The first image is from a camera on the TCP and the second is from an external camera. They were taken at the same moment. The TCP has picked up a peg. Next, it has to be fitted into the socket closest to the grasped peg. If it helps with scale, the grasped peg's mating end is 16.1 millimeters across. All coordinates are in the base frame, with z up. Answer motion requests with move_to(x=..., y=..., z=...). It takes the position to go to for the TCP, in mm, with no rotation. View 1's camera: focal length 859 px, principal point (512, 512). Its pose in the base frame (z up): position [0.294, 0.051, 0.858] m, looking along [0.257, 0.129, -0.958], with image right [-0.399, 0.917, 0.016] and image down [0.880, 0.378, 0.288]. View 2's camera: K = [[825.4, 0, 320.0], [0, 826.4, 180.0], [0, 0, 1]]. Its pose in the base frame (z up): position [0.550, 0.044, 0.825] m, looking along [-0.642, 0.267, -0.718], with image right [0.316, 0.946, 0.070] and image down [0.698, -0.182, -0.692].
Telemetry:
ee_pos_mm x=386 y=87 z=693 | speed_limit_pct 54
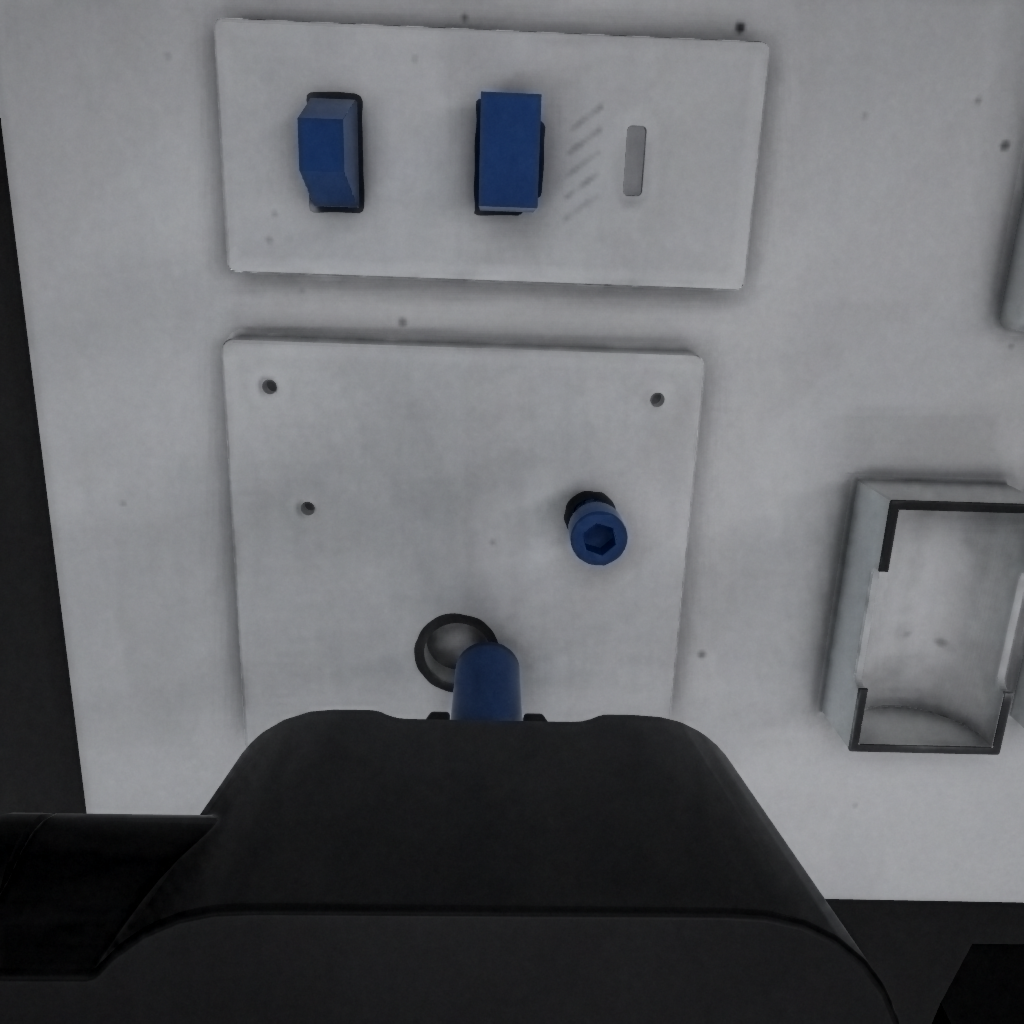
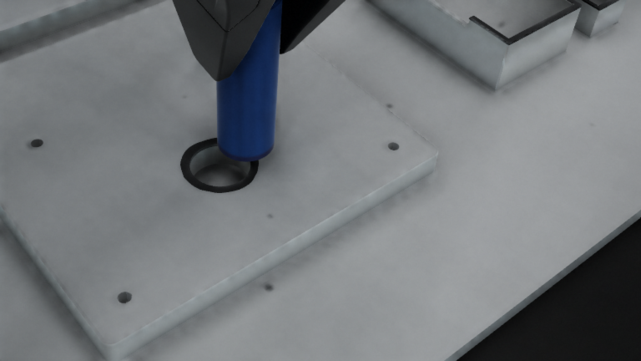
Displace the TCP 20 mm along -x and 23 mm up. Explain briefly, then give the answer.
Now at x=386 y=87 z=693
Move by x=-20 y=0 z=23
x: 386 - 20 = 366
y: 87 + 0 = 87
z: 693 + 23 = 716
=> move_to(x=366, y=87, z=716)
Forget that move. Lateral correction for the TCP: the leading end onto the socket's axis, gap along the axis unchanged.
move_to(x=387, y=79, z=693)
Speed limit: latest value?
54%
